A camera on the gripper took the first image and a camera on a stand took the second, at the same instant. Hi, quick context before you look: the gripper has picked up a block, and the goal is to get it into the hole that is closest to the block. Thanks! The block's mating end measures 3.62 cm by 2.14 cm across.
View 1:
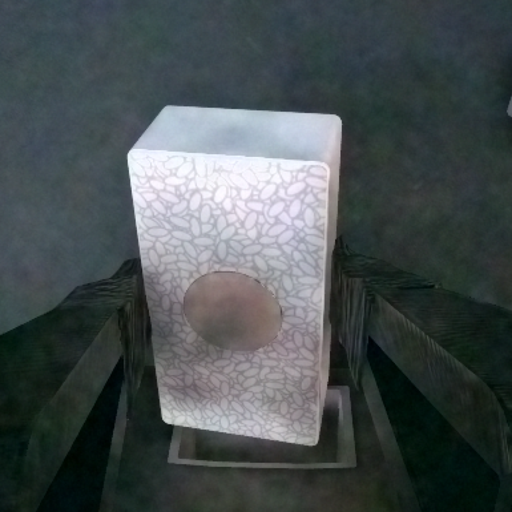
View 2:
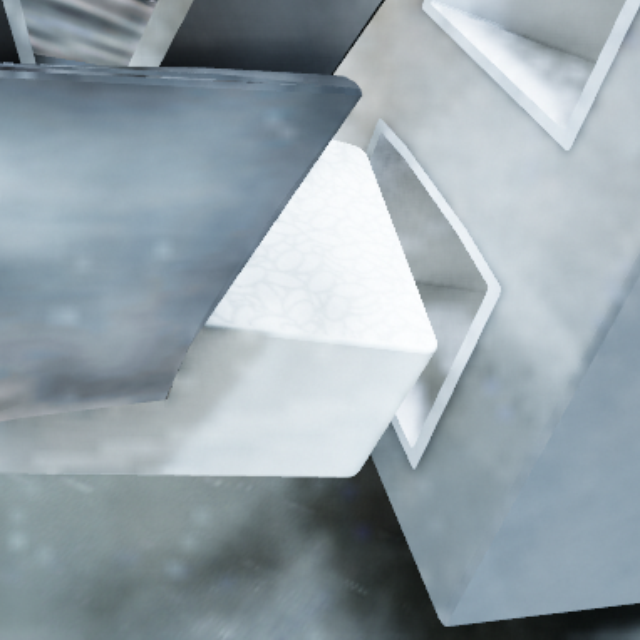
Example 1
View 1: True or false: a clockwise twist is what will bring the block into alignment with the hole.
False
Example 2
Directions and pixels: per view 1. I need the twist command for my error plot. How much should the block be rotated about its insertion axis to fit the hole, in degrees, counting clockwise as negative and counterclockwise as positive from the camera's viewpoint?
9°
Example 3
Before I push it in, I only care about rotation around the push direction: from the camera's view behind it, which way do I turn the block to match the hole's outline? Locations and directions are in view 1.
Counterclockwise
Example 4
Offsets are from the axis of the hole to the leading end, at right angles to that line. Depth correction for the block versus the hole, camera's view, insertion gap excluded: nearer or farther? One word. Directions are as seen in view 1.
nearer
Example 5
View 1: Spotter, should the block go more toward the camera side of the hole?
Yes
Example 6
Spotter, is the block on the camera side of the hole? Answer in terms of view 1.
No
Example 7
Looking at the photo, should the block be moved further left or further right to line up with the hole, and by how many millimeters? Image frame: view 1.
Further right, 3.4 mm
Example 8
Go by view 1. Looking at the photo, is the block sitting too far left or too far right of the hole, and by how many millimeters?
Too far left, 3.4 mm
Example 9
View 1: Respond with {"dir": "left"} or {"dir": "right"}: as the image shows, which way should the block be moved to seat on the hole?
{"dir": "right"}
